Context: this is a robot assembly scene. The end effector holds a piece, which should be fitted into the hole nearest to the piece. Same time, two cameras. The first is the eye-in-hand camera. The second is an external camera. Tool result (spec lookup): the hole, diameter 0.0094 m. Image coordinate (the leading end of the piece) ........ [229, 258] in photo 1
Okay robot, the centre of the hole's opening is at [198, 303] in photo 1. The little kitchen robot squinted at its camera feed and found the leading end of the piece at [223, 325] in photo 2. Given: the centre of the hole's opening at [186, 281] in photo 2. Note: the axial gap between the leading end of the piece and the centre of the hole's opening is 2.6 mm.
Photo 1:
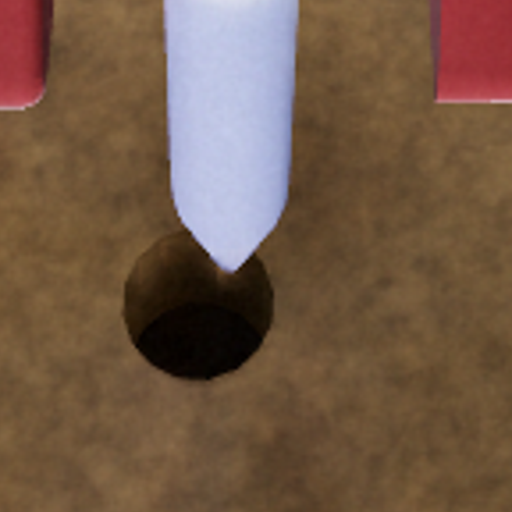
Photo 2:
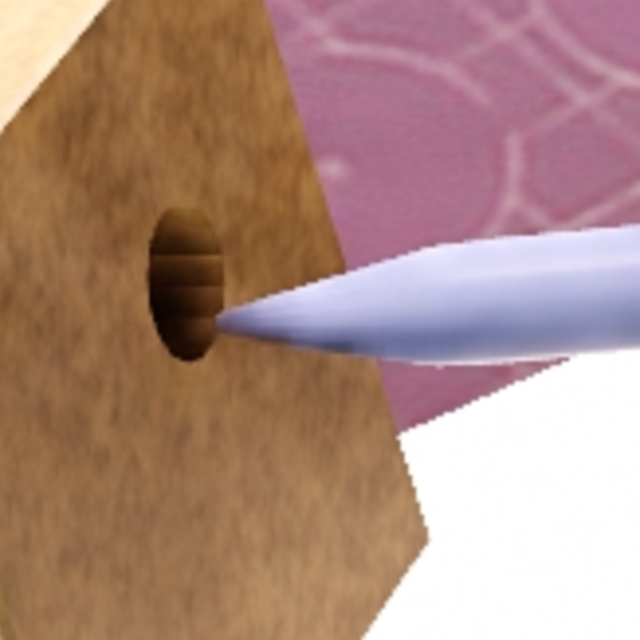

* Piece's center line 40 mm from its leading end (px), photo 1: [231, 39]
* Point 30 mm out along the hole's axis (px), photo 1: [196, 122]
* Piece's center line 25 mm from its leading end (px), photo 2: [606, 291]
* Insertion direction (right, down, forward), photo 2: [-0.88, 0.05, 0.47]
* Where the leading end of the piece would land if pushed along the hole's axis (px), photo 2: [183, 326]
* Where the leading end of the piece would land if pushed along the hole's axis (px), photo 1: [229, 273]
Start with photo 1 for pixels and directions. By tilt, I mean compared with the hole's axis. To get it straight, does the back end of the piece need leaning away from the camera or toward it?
Away from the camera
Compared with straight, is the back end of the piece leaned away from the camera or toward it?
Toward the camera
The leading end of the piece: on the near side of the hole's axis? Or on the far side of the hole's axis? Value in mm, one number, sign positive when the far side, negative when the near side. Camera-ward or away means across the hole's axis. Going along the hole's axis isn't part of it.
1.8
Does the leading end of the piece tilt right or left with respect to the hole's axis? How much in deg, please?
0°
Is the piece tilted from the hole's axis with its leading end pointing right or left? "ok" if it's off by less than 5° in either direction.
ok
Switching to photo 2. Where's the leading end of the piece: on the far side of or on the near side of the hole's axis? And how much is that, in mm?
Near side, 0.6 mm
